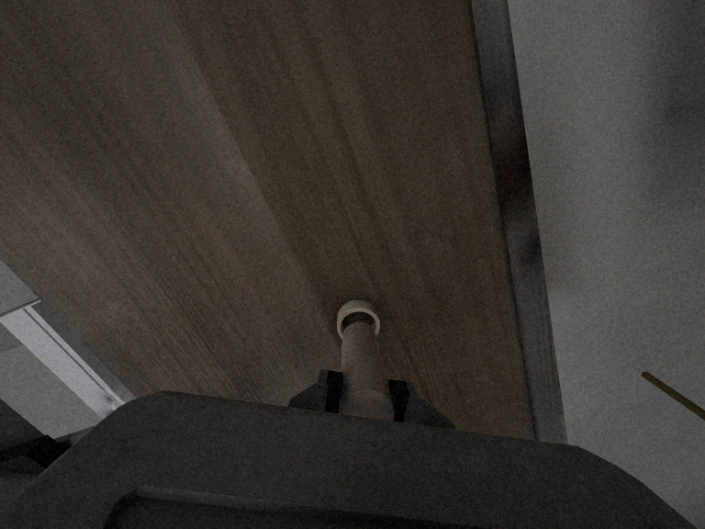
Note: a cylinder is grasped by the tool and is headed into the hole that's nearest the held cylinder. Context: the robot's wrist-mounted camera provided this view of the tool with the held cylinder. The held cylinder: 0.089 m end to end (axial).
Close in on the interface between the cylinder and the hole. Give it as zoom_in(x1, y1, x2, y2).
zoom_in(250, 240, 460, 450)
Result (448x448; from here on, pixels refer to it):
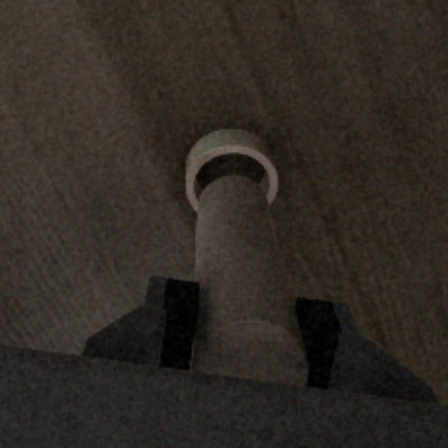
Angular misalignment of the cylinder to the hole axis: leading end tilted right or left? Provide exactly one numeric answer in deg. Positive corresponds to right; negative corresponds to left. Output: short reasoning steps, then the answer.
Leading end at (232, 207)
50 mm back along its center line: (239, 281)
If it were straight, that would be at (241, 304)
The difference has a component of 0.2 px left
At about 3.07 px/mm, that's 0.2 / 3.07 = 0.1 mm
Its back end leans asin(0.1 / 50) = 0° that way
Final answer: 0
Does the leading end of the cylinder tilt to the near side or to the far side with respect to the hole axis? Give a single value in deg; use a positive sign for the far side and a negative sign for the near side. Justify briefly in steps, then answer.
If it were straight, the cylinder would be seen about 38° from end-on
It's seen about 27° from end-on
Its back end leans 38 - 27 = 11° to the near side, so its leading end points to the far side
Final answer: 11
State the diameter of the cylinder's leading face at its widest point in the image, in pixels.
71
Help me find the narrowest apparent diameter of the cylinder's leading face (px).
65
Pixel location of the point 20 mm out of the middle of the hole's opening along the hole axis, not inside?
(234, 216)
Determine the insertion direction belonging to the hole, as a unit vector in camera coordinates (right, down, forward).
[-0.04, -0.37, 0.93]
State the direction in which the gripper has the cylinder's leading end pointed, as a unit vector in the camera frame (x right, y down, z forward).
[-0.02, -0.19, 0.98]
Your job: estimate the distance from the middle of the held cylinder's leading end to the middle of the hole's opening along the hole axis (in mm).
10.4
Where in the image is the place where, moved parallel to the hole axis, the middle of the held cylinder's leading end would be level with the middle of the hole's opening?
(231, 192)
